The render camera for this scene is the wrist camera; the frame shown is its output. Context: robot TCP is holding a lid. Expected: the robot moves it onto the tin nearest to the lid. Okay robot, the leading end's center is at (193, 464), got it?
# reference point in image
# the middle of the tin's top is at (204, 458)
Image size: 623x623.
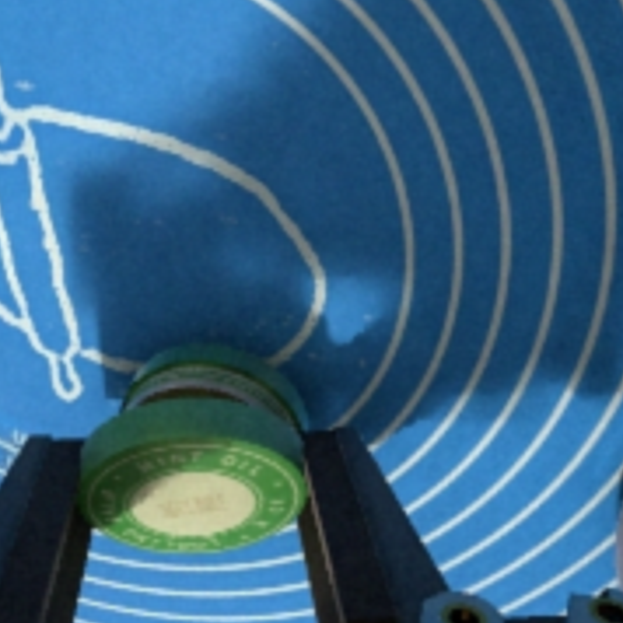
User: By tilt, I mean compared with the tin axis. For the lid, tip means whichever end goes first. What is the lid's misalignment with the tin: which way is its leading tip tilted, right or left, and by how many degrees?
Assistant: Left, 17 degrees

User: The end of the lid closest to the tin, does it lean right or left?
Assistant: It leans left.

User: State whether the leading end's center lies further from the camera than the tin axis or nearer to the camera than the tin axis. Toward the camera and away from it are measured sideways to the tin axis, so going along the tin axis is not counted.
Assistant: nearer

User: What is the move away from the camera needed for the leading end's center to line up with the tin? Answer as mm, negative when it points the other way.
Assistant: +8

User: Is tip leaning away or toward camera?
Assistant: toward

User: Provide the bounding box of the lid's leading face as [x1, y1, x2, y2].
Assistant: [78, 396, 305, 520]

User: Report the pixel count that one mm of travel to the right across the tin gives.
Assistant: 4.5

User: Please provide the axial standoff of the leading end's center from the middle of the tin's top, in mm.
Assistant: 11 mm

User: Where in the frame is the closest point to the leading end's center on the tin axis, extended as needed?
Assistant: (192, 494)

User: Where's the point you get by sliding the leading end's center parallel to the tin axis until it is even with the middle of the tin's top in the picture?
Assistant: (205, 429)
